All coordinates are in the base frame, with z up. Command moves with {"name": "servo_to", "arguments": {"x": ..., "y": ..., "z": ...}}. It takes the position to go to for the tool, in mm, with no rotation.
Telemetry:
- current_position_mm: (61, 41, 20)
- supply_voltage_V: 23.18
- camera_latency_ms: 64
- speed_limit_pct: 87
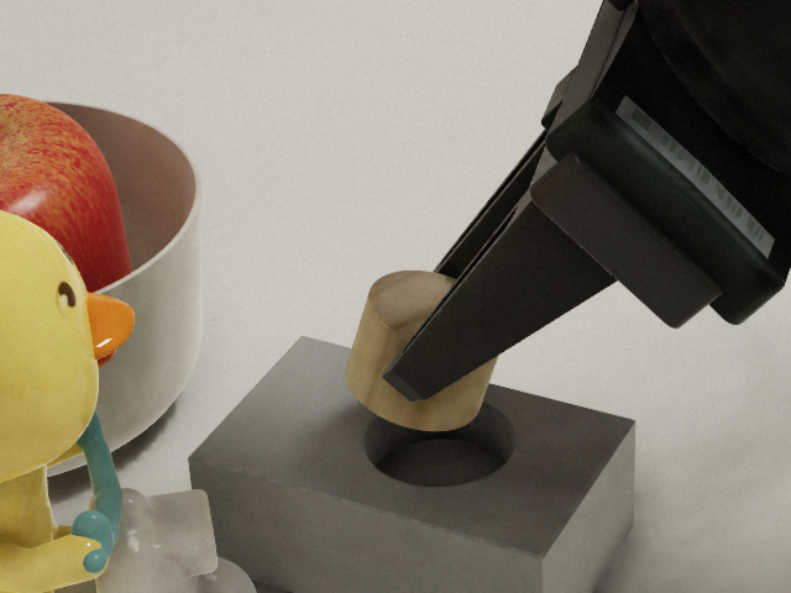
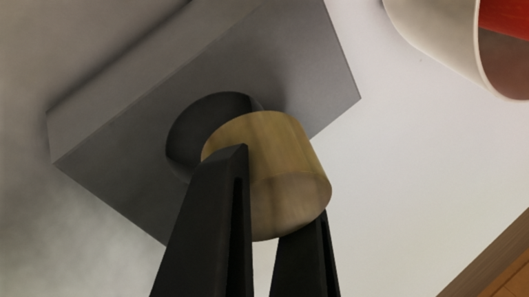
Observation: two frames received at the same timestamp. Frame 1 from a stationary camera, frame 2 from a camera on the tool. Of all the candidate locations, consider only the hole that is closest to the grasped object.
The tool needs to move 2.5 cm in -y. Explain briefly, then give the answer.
Now at (61, 41, 20)
Move by (0, -25, 0)
x: 61 + 0 = 61
y: 41 - 25 = 16
z: 20 + 0 = 20
Final answer: {"name": "servo_to", "arguments": {"x": 61, "y": 16, "z": 20}}
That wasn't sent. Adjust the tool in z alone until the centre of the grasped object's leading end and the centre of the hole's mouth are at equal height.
{"name": "servo_to", "arguments": {"x": 61, "y": 41, "z": 8}}
